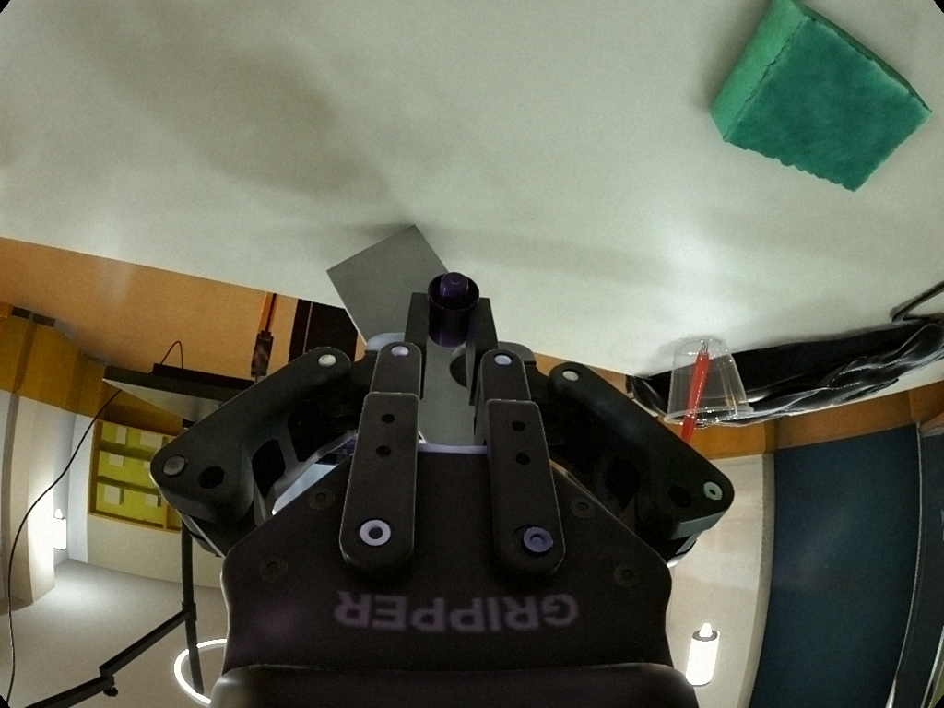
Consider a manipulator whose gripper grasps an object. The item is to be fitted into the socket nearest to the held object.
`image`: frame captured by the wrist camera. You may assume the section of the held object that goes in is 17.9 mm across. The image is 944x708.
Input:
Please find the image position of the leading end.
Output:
(448, 331)
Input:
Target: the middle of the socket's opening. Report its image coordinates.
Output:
(472, 365)
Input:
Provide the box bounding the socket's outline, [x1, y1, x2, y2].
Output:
[449, 342, 496, 388]
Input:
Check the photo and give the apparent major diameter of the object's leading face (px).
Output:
41 px
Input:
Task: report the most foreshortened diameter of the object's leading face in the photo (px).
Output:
33 px
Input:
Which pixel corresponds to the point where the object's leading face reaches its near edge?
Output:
(444, 347)
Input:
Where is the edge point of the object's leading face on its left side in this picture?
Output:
(428, 327)
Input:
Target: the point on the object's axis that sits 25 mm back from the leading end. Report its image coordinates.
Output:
(454, 288)
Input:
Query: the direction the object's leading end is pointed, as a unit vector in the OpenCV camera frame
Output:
[-0.13, 0.55, 0.83]
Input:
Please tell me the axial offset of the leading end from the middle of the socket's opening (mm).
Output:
31.1 mm
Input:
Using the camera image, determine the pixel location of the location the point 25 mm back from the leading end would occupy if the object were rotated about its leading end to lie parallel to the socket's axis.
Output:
(450, 306)
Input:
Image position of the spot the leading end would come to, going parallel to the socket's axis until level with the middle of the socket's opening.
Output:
(446, 353)
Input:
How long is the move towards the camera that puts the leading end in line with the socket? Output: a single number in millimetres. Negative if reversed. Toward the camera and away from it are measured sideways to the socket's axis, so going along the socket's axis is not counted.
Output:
2.9
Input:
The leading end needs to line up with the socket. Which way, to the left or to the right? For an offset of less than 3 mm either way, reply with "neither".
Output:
Right
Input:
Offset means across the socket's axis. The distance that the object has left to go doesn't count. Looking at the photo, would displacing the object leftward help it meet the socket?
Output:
No
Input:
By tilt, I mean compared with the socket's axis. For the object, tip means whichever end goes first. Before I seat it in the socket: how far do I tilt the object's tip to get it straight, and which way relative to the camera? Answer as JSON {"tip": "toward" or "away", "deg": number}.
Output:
{"tip": "away", "deg": 16.7}
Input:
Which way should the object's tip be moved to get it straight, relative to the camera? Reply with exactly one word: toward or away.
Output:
away
